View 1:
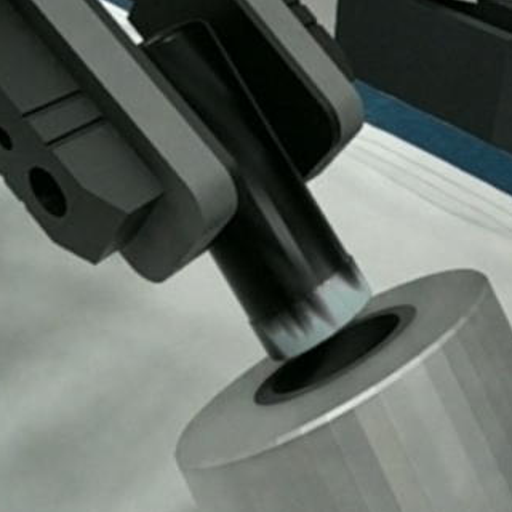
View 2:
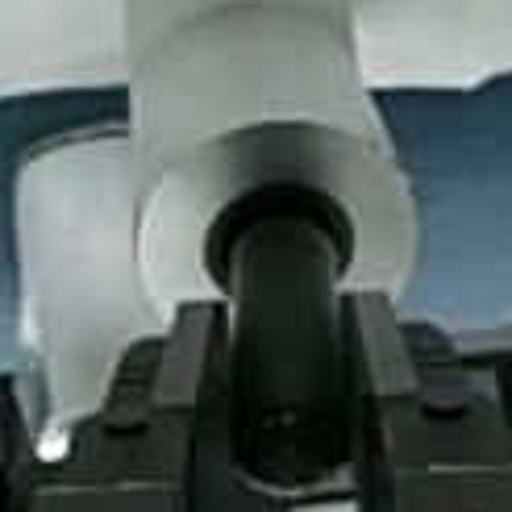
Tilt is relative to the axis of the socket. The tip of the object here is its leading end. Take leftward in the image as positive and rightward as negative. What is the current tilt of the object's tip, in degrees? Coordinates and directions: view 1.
-5.0°
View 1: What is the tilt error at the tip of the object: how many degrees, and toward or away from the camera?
2.9° away from the camera
